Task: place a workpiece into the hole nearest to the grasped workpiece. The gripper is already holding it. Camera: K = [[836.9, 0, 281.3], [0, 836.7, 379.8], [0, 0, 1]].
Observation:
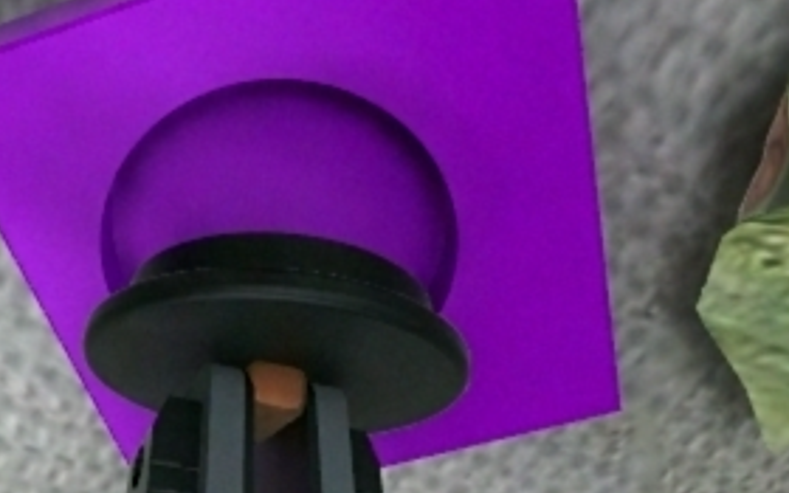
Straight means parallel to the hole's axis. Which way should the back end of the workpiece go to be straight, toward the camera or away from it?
Toward the camera, by 34°.
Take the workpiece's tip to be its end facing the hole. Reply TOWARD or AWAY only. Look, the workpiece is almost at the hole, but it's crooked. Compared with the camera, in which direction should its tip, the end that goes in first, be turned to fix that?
AWAY
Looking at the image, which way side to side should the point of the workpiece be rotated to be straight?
Left
